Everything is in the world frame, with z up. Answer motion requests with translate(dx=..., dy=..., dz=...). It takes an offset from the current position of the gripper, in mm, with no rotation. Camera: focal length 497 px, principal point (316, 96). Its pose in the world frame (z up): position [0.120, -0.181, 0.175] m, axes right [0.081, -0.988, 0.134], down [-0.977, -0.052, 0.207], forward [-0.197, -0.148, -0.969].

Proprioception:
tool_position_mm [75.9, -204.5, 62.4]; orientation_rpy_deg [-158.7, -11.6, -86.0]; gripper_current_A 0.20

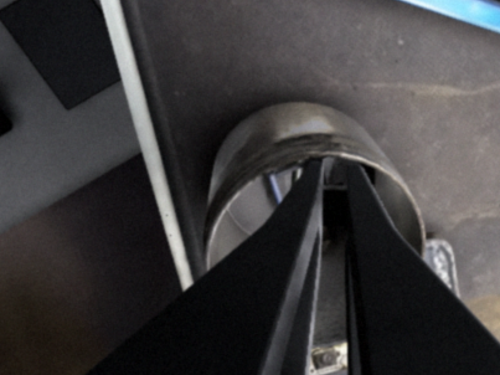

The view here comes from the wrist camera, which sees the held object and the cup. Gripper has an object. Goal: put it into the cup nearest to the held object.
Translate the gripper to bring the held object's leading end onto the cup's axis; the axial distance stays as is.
translate(dx=-15.5, dy=2.6, dz=0.0)
